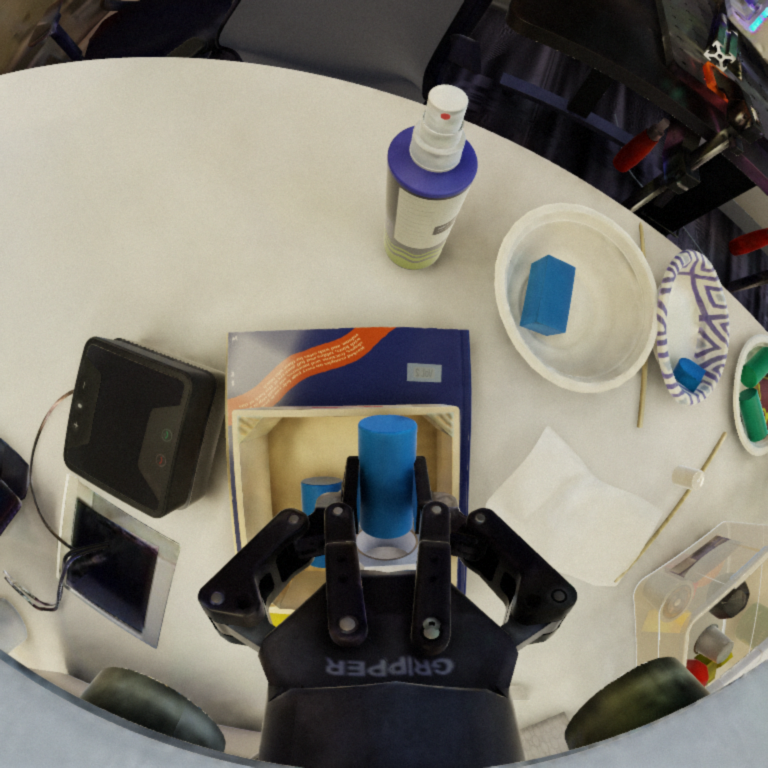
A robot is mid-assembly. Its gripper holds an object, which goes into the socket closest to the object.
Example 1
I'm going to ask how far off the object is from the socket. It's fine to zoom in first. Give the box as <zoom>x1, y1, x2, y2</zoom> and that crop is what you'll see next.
<zoom>270, 380, 530, 640</zoom>
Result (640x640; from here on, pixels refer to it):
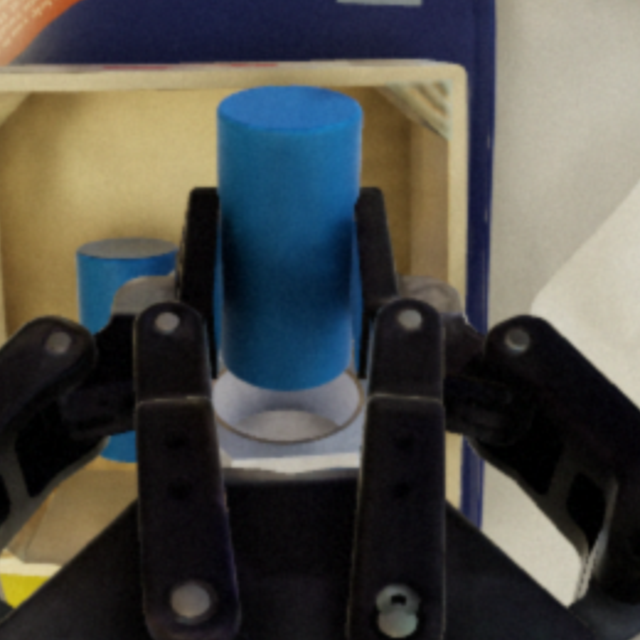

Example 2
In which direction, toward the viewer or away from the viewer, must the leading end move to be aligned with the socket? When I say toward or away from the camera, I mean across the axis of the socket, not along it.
Away

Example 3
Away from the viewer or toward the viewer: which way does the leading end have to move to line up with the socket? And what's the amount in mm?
Away, 4 mm

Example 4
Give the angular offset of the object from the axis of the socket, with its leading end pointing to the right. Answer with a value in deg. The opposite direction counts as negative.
-0.6

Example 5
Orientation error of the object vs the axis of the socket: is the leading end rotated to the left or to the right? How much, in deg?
Left, 0.6°
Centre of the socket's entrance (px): (285, 395)
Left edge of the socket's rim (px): (211, 394)
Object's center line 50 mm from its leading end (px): (288, 152)
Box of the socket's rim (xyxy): [211, 355, 358, 440]
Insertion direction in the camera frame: [0.00, 0.97, 0.23]
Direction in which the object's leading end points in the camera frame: [-0.01, 0.97, 0.22]
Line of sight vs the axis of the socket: 53.3°
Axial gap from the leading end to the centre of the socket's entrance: 14 mm
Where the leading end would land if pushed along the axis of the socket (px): (286, 404)
